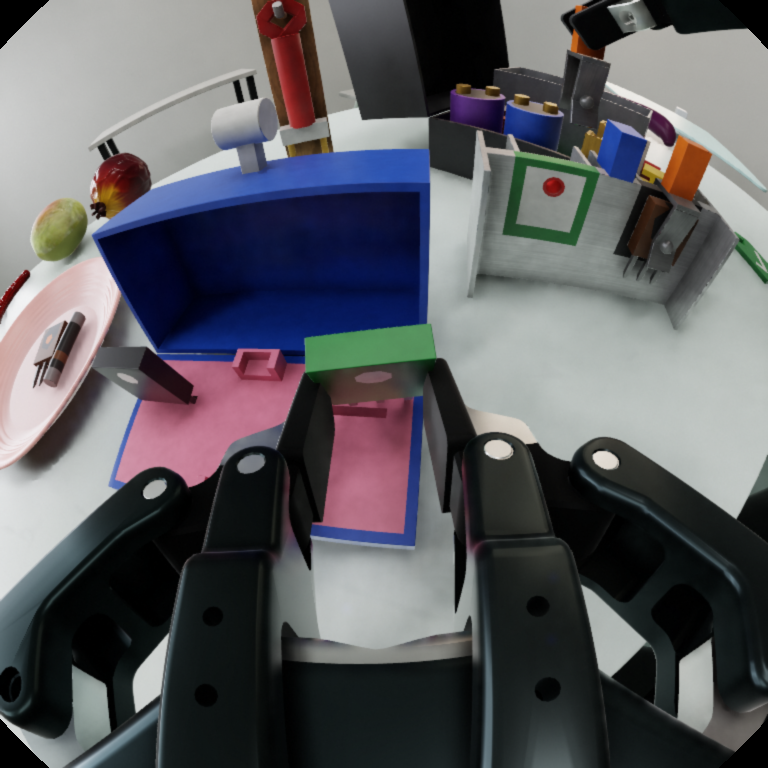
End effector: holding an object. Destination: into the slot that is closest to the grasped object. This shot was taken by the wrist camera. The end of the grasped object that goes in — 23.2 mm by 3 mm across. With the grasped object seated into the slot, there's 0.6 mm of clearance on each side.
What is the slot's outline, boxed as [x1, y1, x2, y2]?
[322, 405, 387, 417]
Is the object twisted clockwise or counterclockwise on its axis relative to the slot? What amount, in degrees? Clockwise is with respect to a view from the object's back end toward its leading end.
Counterclockwise, 10 degrees
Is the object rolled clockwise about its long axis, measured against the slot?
No
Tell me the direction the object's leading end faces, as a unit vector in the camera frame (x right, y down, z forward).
[0.04, 0.28, 0.96]
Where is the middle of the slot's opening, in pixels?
(354, 411)
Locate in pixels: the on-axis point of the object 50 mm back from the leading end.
(370, 353)
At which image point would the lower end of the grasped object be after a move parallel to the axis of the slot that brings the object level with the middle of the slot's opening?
(381, 402)
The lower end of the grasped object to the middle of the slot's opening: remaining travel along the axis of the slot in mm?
1.2 mm
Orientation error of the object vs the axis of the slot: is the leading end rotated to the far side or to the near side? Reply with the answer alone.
Far side
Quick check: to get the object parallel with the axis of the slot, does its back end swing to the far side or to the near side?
Far side
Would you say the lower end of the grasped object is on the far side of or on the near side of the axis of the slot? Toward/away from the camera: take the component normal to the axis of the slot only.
Far side
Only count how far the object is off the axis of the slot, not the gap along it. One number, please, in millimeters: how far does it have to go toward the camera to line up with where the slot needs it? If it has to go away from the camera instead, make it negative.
+0.8 mm
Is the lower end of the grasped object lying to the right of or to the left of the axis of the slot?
Right
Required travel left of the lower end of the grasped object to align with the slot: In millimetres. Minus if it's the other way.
10.7
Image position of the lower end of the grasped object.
(381, 401)
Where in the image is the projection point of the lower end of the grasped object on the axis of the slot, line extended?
(353, 410)
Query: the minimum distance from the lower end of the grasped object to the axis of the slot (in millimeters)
10.8 mm
